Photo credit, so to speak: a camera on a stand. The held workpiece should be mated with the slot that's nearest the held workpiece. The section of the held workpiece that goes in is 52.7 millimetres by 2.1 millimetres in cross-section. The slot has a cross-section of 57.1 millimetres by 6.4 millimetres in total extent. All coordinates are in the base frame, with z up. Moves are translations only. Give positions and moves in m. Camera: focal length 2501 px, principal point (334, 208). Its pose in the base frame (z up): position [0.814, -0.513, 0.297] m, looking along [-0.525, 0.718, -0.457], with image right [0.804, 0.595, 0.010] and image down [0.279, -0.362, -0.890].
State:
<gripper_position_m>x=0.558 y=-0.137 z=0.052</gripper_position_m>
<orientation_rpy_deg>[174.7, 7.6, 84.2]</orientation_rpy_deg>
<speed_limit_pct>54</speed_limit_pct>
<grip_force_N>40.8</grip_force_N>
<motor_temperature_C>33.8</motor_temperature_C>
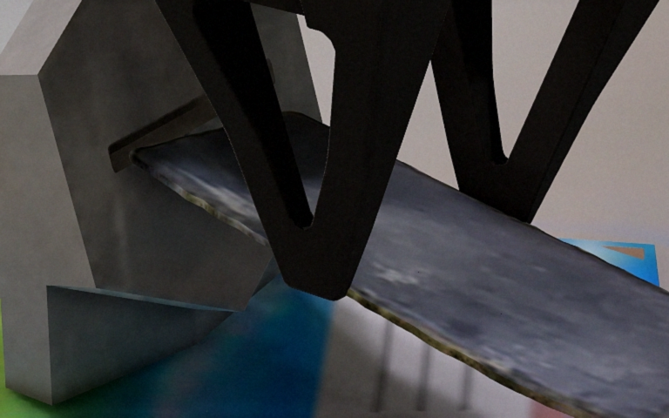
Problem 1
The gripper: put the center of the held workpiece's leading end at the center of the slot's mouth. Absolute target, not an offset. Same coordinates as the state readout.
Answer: x=0.553 y=-0.135 z=0.054
